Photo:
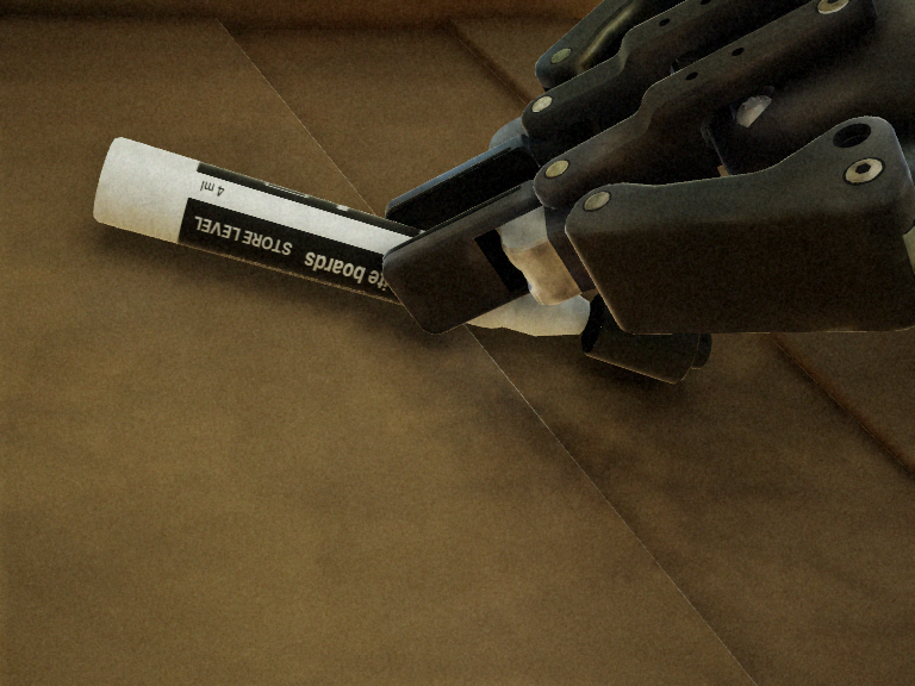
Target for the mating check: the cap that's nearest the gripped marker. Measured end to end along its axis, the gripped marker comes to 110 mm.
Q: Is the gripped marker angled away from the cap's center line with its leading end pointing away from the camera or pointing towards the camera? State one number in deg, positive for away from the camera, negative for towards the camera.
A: 3.5
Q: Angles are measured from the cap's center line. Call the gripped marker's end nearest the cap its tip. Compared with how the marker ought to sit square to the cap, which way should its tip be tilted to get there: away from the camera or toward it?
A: Toward it
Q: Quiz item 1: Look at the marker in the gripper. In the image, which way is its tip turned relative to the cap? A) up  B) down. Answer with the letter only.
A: B
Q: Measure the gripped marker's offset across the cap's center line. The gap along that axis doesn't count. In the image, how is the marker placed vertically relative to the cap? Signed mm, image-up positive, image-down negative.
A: +0.8 mm
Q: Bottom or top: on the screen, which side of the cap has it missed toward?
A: top
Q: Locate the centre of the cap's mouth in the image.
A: [593, 323]
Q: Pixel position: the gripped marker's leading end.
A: [582, 317]
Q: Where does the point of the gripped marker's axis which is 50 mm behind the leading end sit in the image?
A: [377, 257]
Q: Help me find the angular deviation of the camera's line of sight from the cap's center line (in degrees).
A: 73.9 degrees
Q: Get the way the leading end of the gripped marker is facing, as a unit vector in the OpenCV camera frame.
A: [0.94, 0.26, 0.22]
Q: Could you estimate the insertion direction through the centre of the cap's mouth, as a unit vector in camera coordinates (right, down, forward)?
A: [0.96, 0.22, 0.16]
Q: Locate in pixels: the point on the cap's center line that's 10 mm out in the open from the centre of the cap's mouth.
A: [553, 313]
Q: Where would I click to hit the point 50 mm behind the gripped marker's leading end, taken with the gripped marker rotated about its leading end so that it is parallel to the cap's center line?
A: [374, 267]
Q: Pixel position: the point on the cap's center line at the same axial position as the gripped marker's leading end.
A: [582, 320]
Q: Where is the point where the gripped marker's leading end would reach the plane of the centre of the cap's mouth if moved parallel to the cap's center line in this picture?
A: [593, 320]
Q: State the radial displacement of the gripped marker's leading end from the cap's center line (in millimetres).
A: 0.9 mm
